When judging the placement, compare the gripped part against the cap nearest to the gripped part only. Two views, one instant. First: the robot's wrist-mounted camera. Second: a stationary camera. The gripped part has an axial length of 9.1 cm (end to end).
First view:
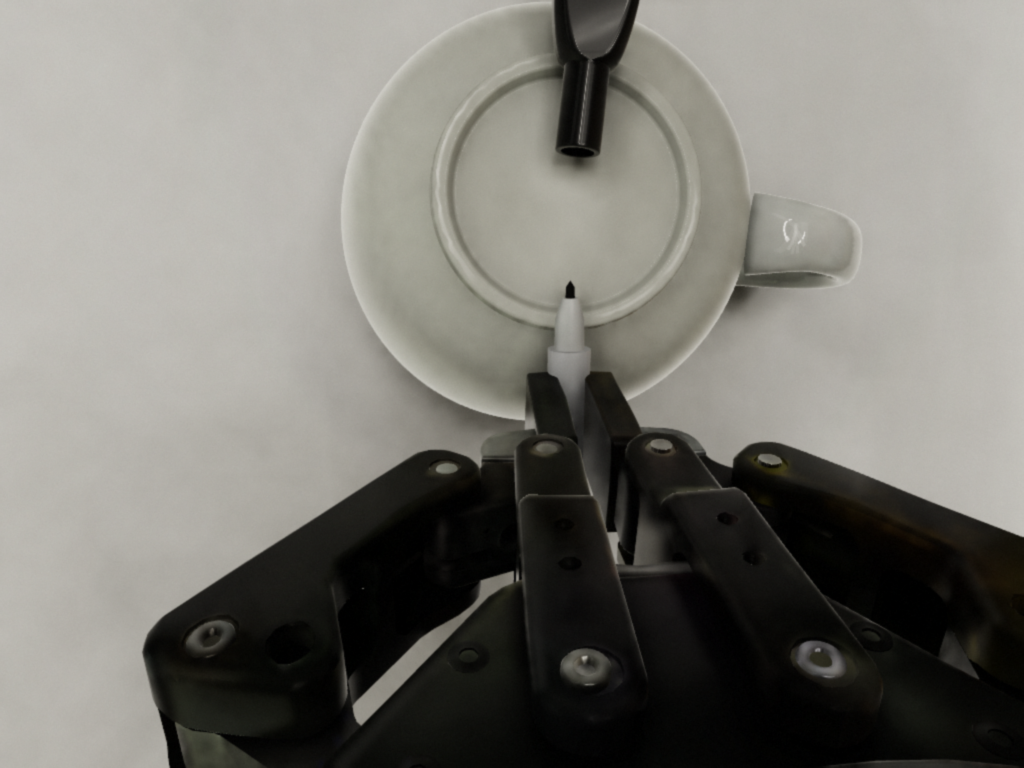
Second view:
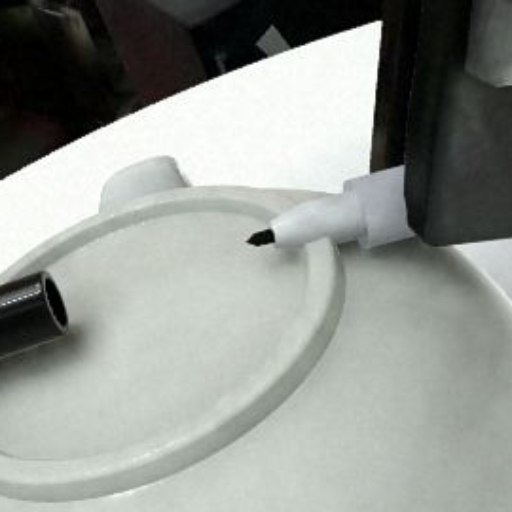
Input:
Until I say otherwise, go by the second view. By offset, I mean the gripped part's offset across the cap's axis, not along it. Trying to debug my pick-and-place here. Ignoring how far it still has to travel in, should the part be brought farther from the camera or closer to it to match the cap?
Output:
Closer

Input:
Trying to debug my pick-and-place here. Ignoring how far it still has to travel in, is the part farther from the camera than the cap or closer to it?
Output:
Farther

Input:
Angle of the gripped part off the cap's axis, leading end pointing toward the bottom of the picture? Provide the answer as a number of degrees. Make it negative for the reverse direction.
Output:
-5.3

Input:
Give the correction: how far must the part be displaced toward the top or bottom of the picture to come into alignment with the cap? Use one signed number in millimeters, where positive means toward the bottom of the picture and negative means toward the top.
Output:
-1.1 mm

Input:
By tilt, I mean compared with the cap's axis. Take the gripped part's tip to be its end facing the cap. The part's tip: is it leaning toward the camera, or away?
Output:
toward

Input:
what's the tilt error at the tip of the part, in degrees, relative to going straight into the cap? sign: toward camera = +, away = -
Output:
+12.1°

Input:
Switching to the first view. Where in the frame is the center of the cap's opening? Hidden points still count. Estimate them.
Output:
(577, 152)

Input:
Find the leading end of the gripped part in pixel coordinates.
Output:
(570, 280)

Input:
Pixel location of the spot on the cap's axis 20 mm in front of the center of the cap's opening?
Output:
(567, 242)

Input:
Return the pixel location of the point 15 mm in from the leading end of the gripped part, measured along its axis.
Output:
(569, 344)

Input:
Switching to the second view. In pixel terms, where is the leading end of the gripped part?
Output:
(245, 242)

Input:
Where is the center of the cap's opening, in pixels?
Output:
(55, 302)

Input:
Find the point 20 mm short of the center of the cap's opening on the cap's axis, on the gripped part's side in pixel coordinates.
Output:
(186, 255)

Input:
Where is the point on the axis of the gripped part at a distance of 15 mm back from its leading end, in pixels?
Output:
(348, 216)

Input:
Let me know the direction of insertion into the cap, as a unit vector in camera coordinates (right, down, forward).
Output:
[-0.92, 0.34, 0.21]

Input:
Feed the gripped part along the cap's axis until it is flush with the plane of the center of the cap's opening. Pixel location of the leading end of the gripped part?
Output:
(63, 307)

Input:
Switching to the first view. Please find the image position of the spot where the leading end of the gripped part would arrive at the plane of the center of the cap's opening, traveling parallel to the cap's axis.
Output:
(584, 156)
